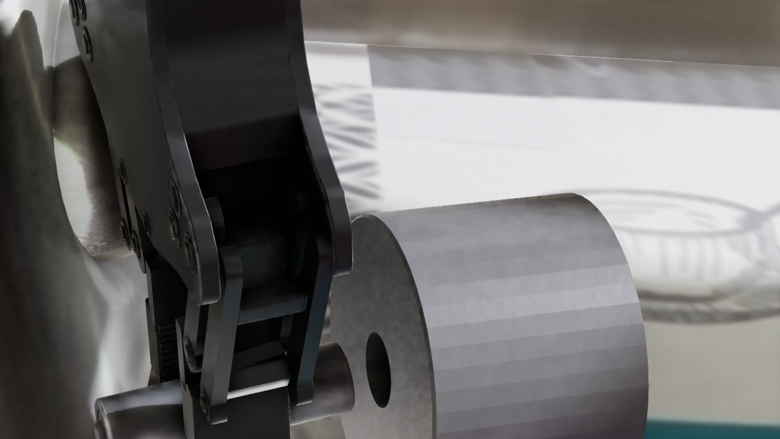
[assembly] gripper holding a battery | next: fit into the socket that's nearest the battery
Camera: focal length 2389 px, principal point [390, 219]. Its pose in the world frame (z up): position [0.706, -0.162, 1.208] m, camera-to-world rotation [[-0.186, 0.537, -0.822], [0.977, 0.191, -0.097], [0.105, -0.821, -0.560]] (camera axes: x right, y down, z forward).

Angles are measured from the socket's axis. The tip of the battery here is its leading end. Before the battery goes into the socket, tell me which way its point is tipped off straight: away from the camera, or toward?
Toward
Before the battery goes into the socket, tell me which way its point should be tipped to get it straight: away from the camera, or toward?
Away
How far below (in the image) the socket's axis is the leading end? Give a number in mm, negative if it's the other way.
+0.2
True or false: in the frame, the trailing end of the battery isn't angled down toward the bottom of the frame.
False
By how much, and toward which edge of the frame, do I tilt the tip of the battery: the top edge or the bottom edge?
6° toward the bottom edge
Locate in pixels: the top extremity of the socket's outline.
[373, 332]
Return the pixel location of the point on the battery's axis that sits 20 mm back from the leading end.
[242, 400]
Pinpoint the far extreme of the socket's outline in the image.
[366, 371]
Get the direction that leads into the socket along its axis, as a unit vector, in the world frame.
[-0.49, 0.87, 0.00]
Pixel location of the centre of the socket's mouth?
[378, 370]
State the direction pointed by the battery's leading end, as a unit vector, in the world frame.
[-0.52, 0.85, 0.12]
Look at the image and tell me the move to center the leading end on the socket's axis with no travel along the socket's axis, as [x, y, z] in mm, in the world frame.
[-0.3, -0.2, 0.0]
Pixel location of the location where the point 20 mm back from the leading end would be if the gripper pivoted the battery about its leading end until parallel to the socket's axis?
[242, 388]
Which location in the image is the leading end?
[344, 375]
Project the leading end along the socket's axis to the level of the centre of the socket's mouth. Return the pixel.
[378, 371]
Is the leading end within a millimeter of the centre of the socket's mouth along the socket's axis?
no
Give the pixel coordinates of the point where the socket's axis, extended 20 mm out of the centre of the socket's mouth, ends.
[277, 382]
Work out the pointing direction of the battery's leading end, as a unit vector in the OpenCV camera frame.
[0.94, -0.21, 0.28]
